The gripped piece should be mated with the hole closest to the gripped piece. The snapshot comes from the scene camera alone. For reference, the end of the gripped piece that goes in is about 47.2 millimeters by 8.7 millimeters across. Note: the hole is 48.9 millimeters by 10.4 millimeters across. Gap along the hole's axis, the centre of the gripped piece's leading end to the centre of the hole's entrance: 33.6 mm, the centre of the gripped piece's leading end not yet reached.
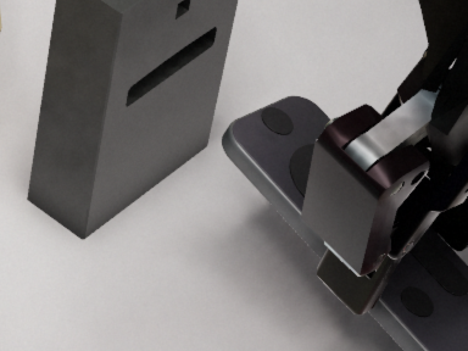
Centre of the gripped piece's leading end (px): (256, 113)
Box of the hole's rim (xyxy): [126, 28, 216, 104]
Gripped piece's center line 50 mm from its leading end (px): (353, 218)
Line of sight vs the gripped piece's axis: 74°
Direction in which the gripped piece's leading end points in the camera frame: [-0.62, -0.70, 0.35]
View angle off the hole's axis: 67°
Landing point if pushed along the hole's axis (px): (182, 63)
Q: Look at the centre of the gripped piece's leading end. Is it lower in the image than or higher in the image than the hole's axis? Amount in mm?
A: Higher, 3 mm
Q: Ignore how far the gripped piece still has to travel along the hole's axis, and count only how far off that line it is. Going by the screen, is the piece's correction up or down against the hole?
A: The correction is down on the screen.
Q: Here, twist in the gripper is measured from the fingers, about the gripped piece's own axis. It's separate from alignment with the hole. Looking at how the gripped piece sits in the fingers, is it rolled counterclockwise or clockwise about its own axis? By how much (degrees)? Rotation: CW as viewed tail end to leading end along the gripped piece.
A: Clockwise, 11°
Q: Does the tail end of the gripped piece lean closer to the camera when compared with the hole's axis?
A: No
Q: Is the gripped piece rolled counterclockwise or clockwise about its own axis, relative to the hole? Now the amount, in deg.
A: Clockwise, 11°
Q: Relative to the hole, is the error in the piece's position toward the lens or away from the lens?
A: Away from the lens
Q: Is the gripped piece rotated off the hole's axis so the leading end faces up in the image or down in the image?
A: Up
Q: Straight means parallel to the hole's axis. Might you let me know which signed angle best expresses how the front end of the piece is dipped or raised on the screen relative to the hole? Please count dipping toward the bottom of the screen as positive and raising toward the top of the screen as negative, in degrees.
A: -13°
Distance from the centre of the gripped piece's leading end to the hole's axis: 7 mm
